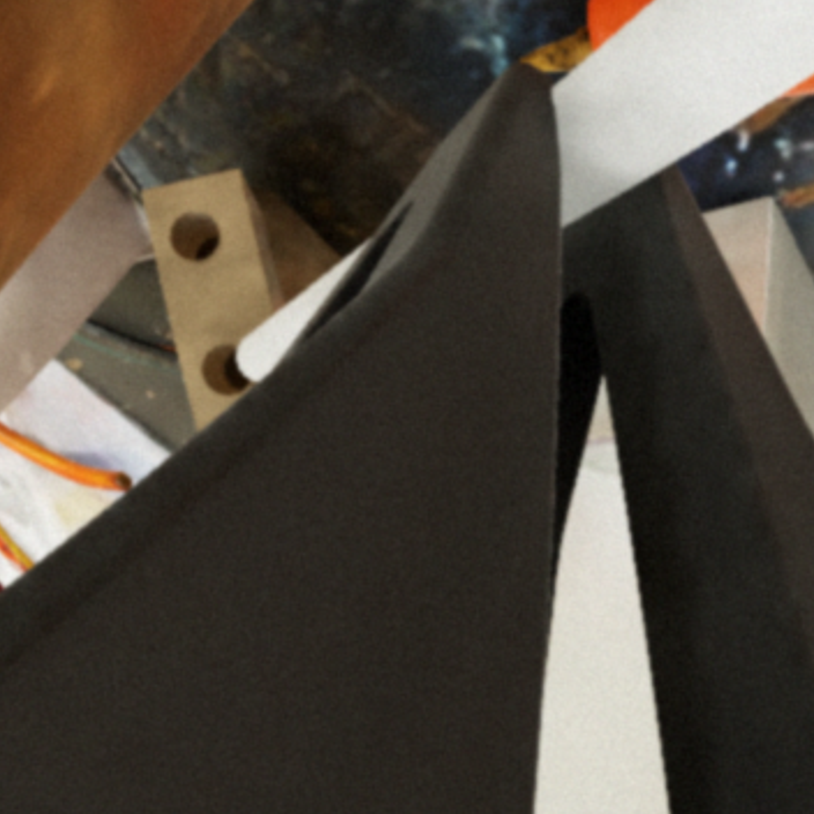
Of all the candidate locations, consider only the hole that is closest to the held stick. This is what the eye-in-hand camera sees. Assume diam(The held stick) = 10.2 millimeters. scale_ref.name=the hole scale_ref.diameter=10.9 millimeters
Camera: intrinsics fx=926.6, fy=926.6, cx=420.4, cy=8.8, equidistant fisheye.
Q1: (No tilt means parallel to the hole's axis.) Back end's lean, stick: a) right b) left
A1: a
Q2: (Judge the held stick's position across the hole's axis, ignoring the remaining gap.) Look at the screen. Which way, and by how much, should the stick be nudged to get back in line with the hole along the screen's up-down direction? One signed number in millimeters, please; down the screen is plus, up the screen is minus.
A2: +2.9 mm
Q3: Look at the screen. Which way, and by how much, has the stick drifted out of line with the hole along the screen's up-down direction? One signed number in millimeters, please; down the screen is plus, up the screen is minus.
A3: -2.9 mm
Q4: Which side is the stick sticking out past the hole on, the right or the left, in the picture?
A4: right
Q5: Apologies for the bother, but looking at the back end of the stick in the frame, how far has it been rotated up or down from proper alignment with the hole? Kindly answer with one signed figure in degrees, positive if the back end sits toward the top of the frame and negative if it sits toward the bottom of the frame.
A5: +8°
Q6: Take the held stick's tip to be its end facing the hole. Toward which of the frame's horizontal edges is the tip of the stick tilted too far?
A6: Toward the bottom edge
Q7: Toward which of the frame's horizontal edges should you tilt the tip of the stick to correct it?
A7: Toward the top edge
